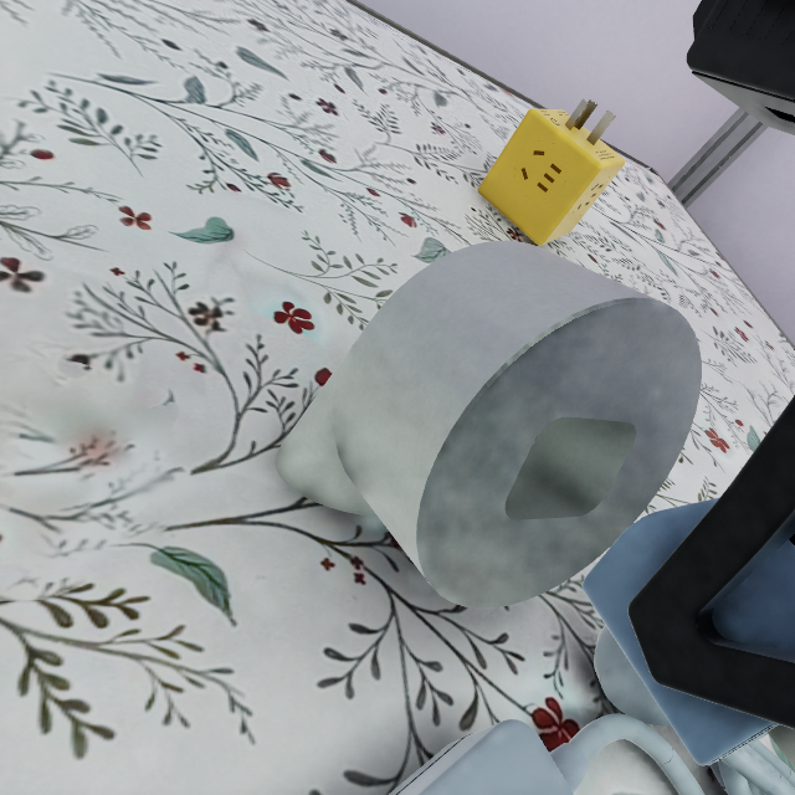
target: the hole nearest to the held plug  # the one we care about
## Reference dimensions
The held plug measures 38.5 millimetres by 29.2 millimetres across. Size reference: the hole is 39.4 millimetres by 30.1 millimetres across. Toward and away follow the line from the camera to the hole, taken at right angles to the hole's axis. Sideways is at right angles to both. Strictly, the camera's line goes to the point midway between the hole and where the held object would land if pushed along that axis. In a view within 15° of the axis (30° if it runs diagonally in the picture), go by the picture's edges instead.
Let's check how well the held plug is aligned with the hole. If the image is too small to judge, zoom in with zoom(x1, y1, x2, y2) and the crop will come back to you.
zoom(395, 380, 795, 780)
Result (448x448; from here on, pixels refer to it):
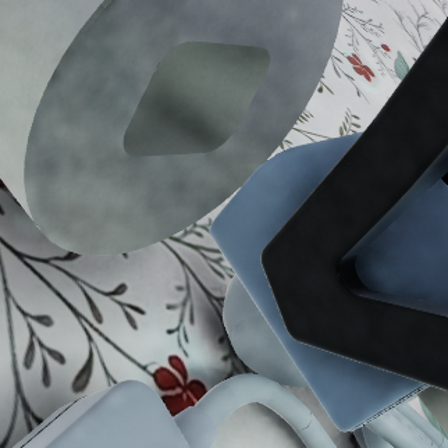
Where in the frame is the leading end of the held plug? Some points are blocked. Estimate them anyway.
[298, 177]
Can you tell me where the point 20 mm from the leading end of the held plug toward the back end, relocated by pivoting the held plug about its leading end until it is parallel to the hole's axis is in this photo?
[388, 249]
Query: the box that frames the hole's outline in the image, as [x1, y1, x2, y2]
[112, 38, 279, 158]
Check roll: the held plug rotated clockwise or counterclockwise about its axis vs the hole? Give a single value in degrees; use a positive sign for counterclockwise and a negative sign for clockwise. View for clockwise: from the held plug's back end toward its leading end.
11
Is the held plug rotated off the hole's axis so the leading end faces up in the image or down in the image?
Up
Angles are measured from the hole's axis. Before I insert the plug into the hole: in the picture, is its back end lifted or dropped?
Dropped
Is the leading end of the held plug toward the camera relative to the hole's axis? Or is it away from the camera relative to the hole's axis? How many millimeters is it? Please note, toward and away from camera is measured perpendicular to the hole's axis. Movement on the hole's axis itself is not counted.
Away, 0.2 mm
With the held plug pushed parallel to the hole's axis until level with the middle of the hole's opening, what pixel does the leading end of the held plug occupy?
[201, 100]
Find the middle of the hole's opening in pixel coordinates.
[199, 101]
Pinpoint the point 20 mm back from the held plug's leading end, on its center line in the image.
[370, 268]
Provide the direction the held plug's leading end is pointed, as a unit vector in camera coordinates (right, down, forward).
[-0.38, -0.68, 0.63]
